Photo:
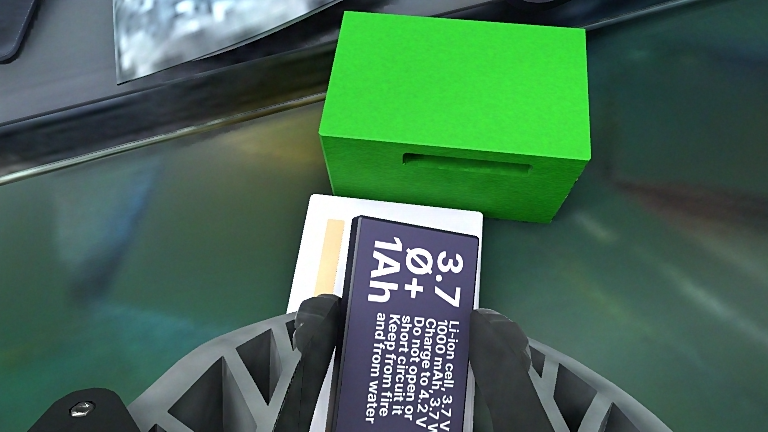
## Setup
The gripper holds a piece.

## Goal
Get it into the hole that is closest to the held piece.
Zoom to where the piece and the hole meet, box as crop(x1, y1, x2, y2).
crop(120, 2, 550, 432)
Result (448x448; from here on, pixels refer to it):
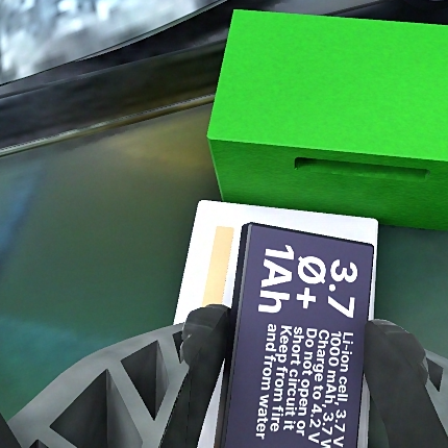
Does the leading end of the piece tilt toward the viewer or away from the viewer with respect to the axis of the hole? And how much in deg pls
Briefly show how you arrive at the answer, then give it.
If it were straight, the piece would be seen about 66° from end-on
It's seen about 81° from end-on
Its back end leans 81 - 66 = 15° away from the viewer, so its leading end points toward the viewer
=> toward, 15°
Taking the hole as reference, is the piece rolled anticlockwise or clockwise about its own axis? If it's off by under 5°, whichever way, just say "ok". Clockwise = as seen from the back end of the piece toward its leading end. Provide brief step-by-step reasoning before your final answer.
Across its leading end, its midline runs from [244, 221] to [370, 244]
Matched to the hole, that would run from [241, 226] to [381, 241]
So it's rolled about 26° clockwise
=> clockwise
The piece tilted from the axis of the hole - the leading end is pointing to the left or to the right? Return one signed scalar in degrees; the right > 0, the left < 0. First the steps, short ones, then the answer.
Leading end at [310, 233]
30 mm back along its center line: [296, 367]
If it were straight, that would be at [296, 365]
The difference has a component of 1.3 px to the left
At about 4.69 px/mm, that's 1.3 / 4.69 = 0.3 mm
Its back end leans asin(0.3 / 30) = 1° that way, so its leading end points to the right
=> 1
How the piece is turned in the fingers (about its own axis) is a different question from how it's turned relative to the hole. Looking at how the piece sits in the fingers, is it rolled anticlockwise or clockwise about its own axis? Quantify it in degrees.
clockwise, 23°
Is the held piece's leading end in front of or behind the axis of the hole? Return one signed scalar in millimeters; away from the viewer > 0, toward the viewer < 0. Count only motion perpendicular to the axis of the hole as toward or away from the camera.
-4.2
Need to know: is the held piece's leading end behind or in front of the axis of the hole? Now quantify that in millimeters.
in front, 4.2 mm
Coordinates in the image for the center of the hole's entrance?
[360, 169]
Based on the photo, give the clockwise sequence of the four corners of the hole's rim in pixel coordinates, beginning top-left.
[294, 156], [431, 169], [425, 182], [294, 169]
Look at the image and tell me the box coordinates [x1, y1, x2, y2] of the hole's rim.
[294, 156, 431, 182]
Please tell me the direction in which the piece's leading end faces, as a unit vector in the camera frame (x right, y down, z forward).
[0.11, -0.98, 0.16]
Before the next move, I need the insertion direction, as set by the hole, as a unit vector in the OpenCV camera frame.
[0.13, -0.90, 0.42]
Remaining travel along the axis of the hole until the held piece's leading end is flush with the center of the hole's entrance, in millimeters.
20.6 mm
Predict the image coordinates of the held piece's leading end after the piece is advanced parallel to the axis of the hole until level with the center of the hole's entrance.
[319, 157]
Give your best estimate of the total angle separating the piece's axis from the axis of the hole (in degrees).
15°
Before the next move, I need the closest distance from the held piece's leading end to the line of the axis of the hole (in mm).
11.3 mm
